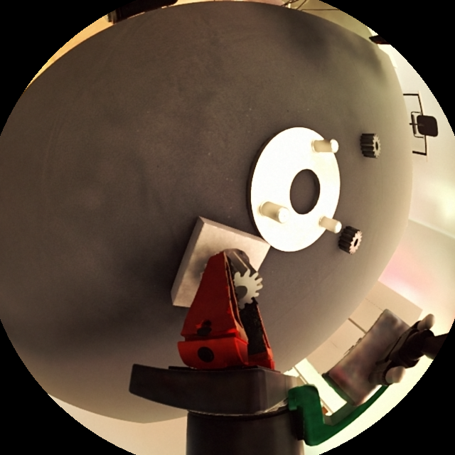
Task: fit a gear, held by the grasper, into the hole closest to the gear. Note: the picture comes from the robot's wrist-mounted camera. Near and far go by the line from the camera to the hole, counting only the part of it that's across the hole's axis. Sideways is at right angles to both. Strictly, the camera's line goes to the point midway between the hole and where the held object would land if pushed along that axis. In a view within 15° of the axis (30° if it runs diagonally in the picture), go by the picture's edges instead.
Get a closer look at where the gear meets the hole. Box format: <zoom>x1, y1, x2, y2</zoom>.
<zoom>150, 210, 260, 320</zoom>
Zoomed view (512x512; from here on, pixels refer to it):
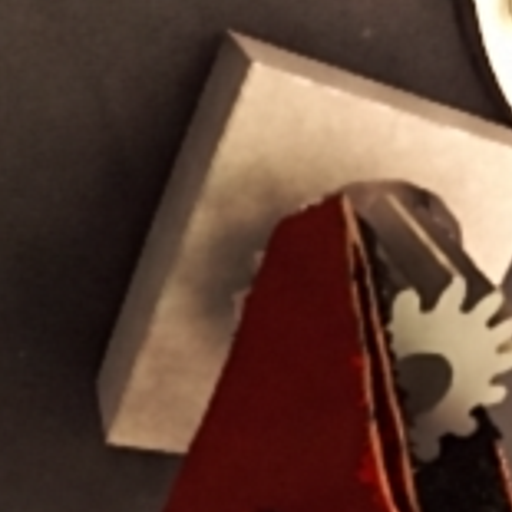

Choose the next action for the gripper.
Swing the gear's rear end 4 deg nearer to the camera, pivoting on its leading end. Shift the gear 4.1 mm to the right and 5.5 mm further from the camera. Then guide it straight in.
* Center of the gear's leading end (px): (345, 295)
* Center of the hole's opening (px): (363, 281)
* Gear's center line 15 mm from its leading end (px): (379, 349)
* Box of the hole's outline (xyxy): [252, 179, 465, 371]
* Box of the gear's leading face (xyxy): [229, 193, 451, 383]
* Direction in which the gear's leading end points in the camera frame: [-0.39, -0.38, 0.84]
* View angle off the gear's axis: 44 deg
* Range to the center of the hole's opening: 14.9 cm
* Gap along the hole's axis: 7.1 mm
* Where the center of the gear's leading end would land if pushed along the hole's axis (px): (332, 274)
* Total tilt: 4 deg
